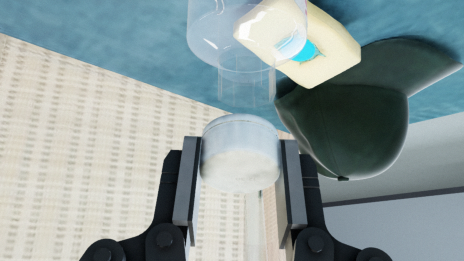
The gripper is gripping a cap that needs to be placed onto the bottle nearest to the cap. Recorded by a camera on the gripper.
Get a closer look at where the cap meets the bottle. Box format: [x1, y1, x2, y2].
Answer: [170, 30, 360, 220]
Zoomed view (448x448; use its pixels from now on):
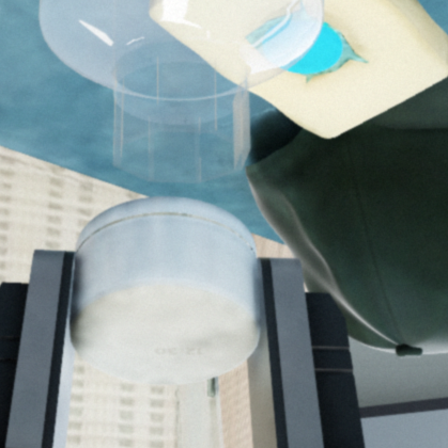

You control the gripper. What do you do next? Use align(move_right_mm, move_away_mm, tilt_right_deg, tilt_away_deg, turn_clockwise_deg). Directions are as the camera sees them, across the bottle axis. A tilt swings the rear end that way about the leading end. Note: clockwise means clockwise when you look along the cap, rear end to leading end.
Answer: align(2.6, 3.4, 0, 19, 0)
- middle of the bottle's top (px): (179, 157)
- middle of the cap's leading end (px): (165, 254)
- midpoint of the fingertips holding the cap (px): (163, 314)
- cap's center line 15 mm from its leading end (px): (165, 326)
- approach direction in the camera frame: [0.01, -0.95, 0.32]
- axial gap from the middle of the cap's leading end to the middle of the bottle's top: 19.8 mm
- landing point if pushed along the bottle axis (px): (165, 150)
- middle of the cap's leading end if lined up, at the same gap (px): (180, 259)
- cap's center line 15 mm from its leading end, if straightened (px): (164, 338)
